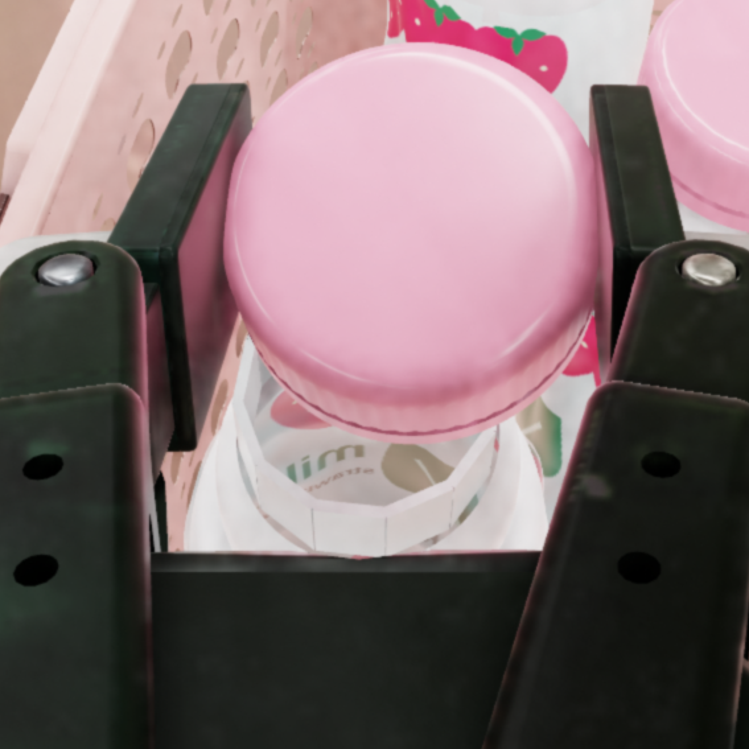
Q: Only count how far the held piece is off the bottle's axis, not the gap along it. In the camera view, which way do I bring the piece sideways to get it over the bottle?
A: To the left
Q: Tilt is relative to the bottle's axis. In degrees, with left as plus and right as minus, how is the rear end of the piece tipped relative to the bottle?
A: +4°
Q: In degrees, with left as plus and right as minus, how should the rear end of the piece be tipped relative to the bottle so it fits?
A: -4°
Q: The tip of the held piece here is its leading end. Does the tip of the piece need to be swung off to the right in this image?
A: No.
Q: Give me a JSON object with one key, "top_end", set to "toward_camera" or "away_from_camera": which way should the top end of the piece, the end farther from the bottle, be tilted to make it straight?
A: {"top_end": "away_from_camera"}
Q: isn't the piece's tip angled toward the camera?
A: no
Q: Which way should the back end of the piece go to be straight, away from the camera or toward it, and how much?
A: Away from the camera, 10 degrees.
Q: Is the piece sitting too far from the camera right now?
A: No
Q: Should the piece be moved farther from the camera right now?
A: Yes
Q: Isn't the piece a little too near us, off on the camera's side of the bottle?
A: Yes
